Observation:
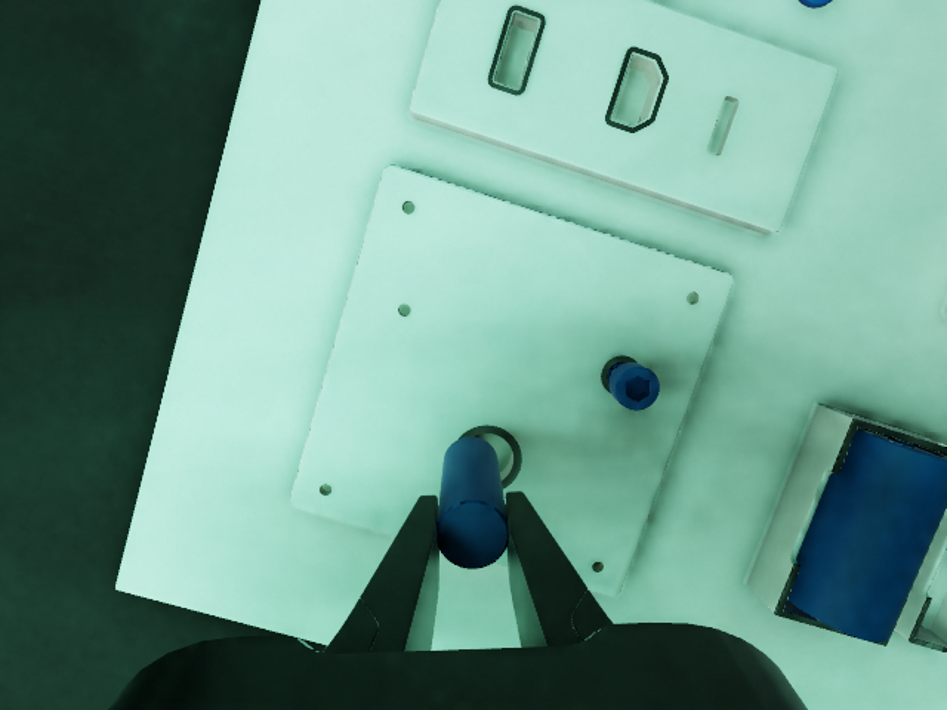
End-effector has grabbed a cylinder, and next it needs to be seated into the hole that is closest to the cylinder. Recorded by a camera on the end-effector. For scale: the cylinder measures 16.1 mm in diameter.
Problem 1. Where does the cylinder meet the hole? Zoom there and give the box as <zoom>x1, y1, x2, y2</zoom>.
<zoom>370, 390, 570, 590</zoom>
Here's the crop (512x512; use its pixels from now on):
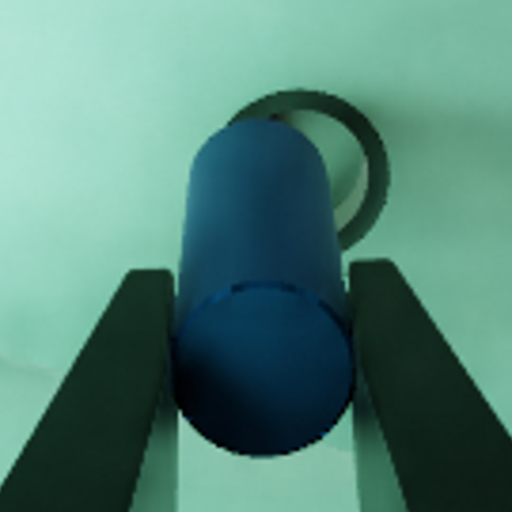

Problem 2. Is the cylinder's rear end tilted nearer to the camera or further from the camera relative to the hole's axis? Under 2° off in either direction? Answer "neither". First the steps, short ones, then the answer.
Leading end at x=258, y=185
30 mm back along its center line: x=261, y=286
If it were straight, that would be at x=266, y=283
The difference has a component of 1.5 px further from the camera
At about 9.86 px/mm, that's 1.5 / 9.86 = 0.2 mm
Its rear end leans asin(0.2 / 30) = 0° that way
Answer: neither

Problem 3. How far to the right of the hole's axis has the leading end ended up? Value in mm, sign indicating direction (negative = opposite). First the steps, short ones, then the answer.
Leading end at x=258, y=185, hole at x=298, y=177
Gap along the axis ≈ 11.9 mm
Pushed straight in, it lands at x=255, y=153
Its miss has a component of 39.4 px to the left
Scale that way ≈ 8.21 px/mm
Offset = 39.4 / 8.21 = 4.8 mm
Answer: -4.8

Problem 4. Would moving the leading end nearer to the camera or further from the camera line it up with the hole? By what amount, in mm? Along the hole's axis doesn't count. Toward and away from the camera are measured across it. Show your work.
Leading end at x=258, y=185, hole at x=298, y=177
Gap along the axis ≈ 11.9 mm
Pushed straight in, it lands at x=255, y=153
Its miss has a component of 29.1 px nearer to the camera
Scale that way ≈ 7.91 px/mm
Offset = 29.1 / 7.91 = 3.7 mm
Answer: Further, 3.7 mm
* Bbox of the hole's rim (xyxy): [228, 110, 368, 245]
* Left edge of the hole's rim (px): x=228, y=186
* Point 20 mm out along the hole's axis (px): x=307, y=234
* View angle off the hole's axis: 18°
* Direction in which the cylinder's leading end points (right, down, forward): [-0.01, -0.16, 0.99]
